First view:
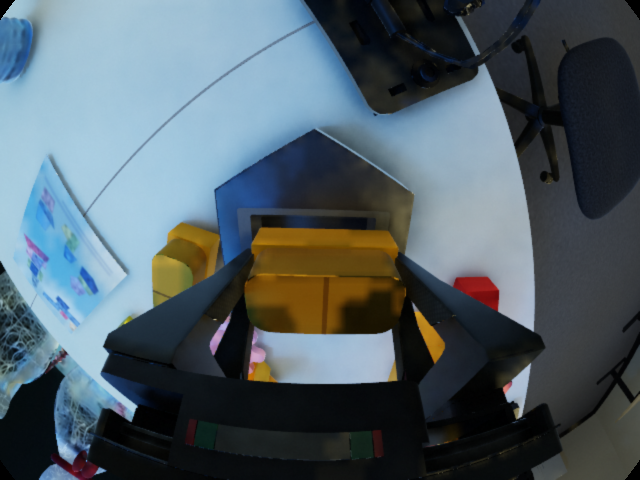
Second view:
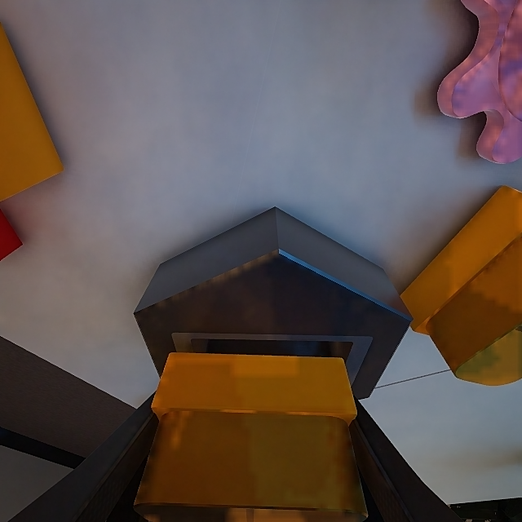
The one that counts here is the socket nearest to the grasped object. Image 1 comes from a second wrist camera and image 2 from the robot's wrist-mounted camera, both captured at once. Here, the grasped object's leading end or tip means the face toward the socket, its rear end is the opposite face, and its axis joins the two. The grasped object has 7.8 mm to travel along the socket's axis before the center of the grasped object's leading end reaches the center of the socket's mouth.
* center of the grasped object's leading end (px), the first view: (323, 257)
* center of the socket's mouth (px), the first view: (312, 244)
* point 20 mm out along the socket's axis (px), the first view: (310, 264)
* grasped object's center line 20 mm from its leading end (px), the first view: (324, 279)
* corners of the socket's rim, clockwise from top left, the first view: (250, 214), (376, 217), (369, 272), (255, 268)
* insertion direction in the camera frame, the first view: [0.01, -0.42, 0.91]
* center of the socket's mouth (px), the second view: (270, 363)
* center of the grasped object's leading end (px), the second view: (255, 377)
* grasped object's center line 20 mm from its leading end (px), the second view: (253, 435)
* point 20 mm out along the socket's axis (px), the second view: (271, 414)
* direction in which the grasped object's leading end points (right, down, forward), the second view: [0.02, -0.60, 0.80]
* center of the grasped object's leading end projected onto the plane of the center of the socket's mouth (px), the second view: (256, 359)
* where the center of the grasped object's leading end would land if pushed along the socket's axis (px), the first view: (323, 250)
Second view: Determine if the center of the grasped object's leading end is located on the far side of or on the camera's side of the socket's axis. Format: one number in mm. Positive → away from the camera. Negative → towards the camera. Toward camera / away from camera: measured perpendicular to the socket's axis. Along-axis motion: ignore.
-3.1
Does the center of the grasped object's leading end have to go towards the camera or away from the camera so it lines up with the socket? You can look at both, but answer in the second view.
away
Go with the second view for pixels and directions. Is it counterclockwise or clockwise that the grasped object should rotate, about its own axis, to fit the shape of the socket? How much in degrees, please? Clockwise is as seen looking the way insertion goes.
0°
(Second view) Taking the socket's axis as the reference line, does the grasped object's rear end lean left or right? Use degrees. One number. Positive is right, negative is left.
-1
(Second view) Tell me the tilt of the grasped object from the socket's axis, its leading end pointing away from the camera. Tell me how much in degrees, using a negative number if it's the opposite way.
0
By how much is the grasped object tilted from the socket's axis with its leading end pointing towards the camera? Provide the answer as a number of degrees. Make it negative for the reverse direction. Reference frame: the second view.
0
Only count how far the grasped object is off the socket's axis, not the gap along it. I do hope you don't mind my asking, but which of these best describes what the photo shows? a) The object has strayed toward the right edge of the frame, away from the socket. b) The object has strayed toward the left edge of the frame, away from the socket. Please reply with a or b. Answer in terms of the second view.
b
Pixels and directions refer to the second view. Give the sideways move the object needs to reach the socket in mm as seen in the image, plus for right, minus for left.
+5.9 mm
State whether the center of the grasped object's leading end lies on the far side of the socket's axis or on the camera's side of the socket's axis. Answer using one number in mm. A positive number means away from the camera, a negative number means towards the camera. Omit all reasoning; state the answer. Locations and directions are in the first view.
2.9
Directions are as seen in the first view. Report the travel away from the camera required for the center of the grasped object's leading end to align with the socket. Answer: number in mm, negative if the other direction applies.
-2.9
